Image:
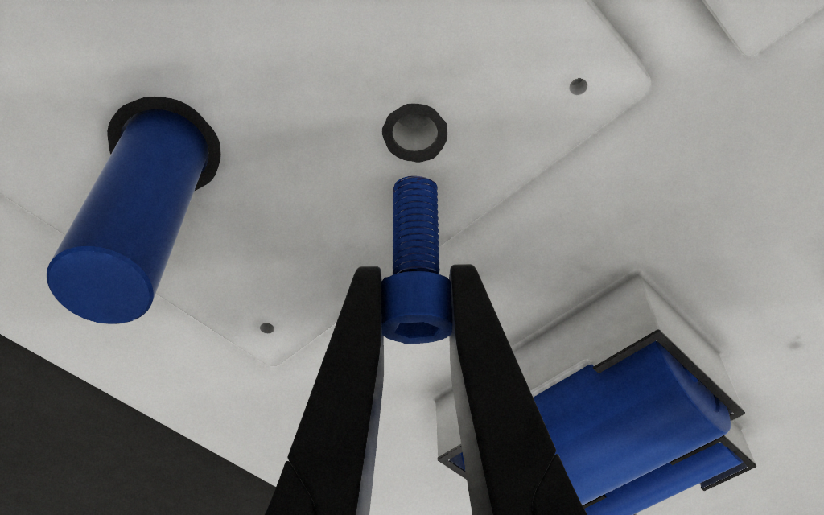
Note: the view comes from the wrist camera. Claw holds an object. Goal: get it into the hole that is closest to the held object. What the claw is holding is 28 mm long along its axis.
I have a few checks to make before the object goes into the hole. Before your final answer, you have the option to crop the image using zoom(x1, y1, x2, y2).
zoom(250, 70, 570, 390)
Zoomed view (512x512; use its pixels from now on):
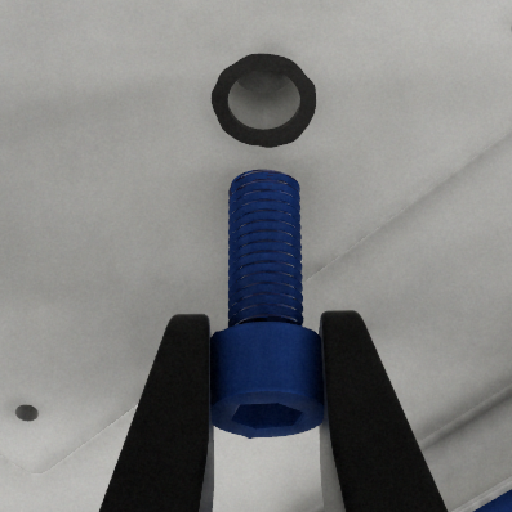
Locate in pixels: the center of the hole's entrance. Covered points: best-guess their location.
[264, 101]
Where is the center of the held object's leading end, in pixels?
[264, 186]
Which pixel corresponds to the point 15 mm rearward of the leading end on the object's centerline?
[265, 303]
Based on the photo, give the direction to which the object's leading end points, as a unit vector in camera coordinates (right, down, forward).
[-0.01, -0.88, 0.47]
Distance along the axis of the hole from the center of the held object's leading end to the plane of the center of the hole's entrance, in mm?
14.8 mm
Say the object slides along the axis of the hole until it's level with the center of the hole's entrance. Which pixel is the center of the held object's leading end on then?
[262, 119]
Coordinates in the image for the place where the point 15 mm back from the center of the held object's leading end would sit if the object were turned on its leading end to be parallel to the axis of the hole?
[266, 266]
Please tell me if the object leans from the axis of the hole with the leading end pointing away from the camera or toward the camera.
Toward
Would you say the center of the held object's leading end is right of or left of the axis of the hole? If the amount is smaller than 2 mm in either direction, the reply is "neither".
neither
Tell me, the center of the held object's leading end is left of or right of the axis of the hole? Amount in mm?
Left, 0.2 mm
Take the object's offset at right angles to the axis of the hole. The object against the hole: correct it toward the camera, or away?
toward the camera
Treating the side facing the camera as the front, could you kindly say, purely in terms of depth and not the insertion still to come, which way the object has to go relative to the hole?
Toward the front
